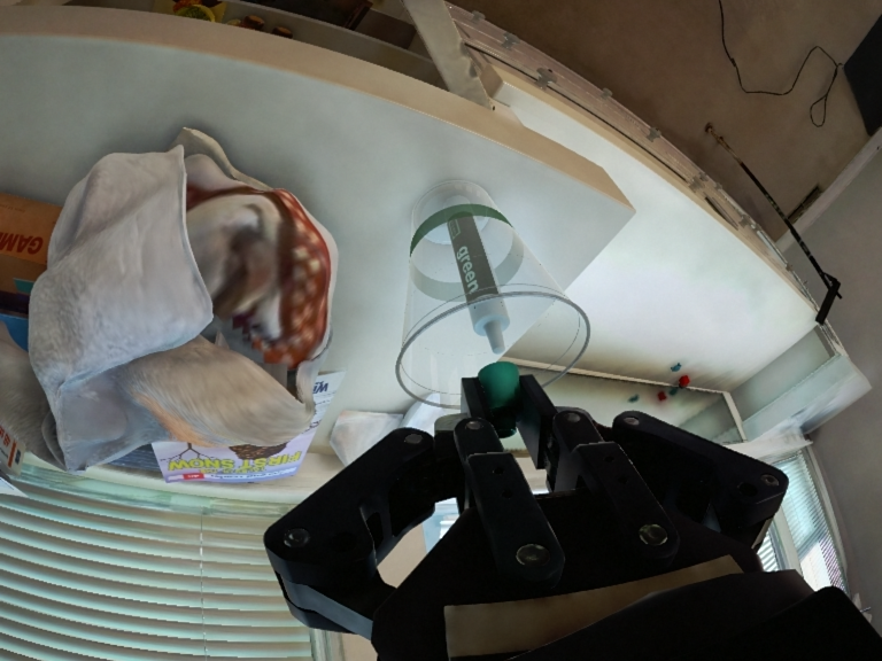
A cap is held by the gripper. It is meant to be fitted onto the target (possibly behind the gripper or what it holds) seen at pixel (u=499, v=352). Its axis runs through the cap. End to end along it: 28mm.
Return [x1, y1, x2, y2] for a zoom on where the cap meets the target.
[410, 310, 570, 470]
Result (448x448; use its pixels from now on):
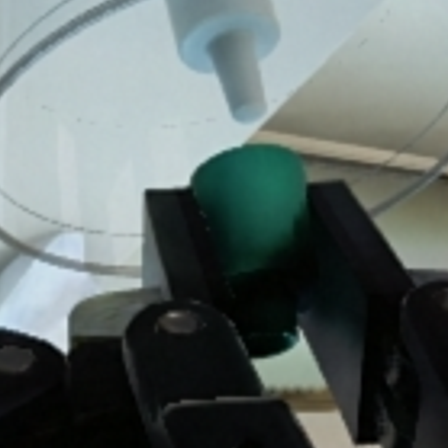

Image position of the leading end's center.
(245, 173)

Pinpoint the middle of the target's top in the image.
(252, 120)

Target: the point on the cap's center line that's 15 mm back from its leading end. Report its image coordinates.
(254, 264)

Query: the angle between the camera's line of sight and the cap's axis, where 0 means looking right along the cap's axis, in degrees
59

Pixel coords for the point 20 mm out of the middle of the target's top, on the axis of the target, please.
(283, 227)

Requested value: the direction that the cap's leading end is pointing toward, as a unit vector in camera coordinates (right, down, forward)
[-0.01, -0.80, 0.60]

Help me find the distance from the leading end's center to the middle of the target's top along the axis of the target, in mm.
15

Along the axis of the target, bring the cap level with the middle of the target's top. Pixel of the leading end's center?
(223, 92)

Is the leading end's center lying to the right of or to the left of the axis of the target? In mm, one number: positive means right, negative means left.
-3

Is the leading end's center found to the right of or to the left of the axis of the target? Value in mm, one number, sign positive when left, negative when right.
+3

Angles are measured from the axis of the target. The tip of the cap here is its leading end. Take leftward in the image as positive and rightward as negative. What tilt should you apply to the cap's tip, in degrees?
8°

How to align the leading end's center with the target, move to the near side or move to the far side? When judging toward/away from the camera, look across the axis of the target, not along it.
far side
